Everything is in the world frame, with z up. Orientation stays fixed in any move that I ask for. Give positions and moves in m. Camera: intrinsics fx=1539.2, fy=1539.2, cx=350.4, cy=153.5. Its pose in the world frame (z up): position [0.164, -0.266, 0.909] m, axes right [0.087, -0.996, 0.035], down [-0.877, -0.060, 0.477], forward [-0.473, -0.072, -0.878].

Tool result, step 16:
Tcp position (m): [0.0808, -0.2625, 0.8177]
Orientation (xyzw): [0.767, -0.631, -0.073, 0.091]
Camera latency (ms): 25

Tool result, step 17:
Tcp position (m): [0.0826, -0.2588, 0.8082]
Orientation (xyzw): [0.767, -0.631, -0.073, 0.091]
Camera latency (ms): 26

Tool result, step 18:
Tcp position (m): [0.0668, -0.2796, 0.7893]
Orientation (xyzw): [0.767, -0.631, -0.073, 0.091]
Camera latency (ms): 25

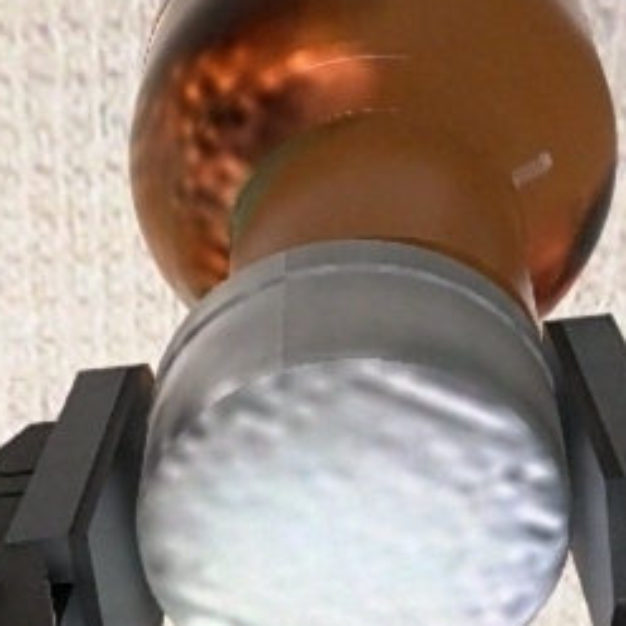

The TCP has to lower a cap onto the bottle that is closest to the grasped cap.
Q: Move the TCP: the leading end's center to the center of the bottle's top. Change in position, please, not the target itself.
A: [0.0006, -0.0030, -0.0061]
